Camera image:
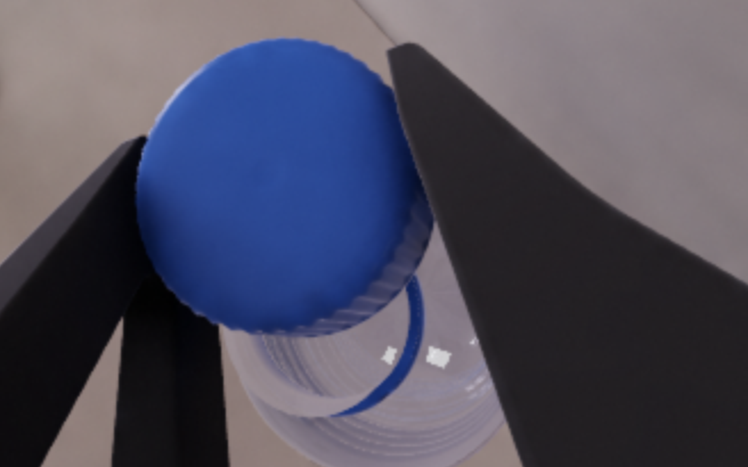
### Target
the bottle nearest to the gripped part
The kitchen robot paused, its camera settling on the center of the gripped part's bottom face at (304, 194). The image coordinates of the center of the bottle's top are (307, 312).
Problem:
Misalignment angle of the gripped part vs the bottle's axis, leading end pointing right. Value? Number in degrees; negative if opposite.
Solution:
1

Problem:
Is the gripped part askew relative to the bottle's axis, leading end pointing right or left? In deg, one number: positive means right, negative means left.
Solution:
1

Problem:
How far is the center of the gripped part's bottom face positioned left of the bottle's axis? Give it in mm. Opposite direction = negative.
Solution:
-5.1

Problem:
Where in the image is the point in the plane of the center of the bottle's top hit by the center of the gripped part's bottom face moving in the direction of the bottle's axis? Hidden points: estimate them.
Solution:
(341, 214)

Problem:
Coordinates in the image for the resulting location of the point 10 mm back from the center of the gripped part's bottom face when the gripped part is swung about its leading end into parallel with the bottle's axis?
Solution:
(276, 180)

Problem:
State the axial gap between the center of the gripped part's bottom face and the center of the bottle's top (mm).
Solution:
19.7

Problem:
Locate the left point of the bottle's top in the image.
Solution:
(221, 311)

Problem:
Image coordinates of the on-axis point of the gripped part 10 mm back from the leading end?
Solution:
(273, 175)

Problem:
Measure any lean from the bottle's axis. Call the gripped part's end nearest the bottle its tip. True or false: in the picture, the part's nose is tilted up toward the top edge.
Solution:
False

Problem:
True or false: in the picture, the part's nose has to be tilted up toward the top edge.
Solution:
True

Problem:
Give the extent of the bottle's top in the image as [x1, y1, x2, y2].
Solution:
[222, 217, 400, 416]

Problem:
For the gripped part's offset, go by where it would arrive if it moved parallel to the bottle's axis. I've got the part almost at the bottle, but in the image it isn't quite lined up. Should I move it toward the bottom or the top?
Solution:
bottom

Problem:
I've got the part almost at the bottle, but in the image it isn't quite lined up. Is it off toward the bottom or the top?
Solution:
top
